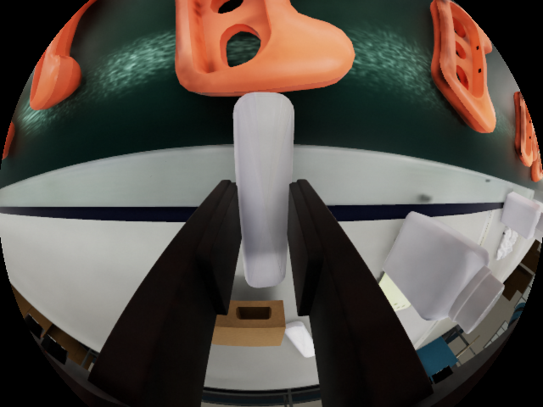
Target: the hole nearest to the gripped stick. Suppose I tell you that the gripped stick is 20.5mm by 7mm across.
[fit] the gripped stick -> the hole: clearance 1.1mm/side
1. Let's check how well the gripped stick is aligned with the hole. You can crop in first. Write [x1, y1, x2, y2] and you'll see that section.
[190, 150, 380, 340]
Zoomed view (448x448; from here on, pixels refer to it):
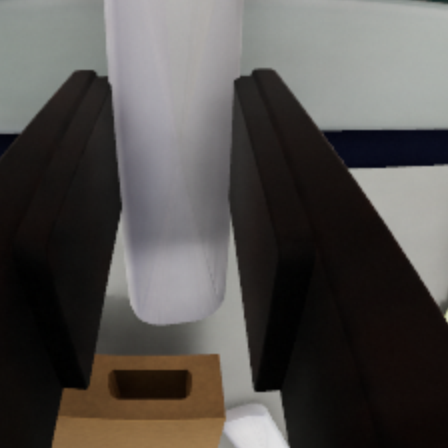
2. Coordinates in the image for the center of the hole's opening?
(150, 384)
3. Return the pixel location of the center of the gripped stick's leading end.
(178, 315)
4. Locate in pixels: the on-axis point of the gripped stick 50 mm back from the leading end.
(174, 109)
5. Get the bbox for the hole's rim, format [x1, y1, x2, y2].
[108, 369, 192, 399]
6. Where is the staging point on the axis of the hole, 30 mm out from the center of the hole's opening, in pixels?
(143, 331)
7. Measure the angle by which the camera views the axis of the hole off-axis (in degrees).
23 degrees
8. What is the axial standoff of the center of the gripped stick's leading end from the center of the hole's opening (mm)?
29.3 mm
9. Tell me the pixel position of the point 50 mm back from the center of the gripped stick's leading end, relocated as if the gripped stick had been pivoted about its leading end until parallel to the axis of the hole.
(179, 129)
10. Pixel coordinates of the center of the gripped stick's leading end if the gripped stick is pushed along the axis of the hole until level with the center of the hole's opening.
(178, 370)
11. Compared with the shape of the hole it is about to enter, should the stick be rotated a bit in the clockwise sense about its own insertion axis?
Yes
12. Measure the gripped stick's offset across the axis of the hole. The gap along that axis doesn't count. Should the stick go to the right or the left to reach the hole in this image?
The left
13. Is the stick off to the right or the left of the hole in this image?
The right
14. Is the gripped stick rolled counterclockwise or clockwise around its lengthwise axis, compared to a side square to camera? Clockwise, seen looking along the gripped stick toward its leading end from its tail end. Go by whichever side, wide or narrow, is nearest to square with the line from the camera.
Counterclockwise
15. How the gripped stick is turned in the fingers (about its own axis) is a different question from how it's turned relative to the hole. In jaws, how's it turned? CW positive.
-10°
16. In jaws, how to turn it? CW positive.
+10°
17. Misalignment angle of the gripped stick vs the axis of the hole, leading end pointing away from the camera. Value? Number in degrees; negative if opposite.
-7
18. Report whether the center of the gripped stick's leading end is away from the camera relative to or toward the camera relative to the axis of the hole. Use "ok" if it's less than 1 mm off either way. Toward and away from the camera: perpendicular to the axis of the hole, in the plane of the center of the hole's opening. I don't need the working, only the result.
Away
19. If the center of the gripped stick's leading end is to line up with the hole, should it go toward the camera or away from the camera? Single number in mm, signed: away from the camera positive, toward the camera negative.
-4.2
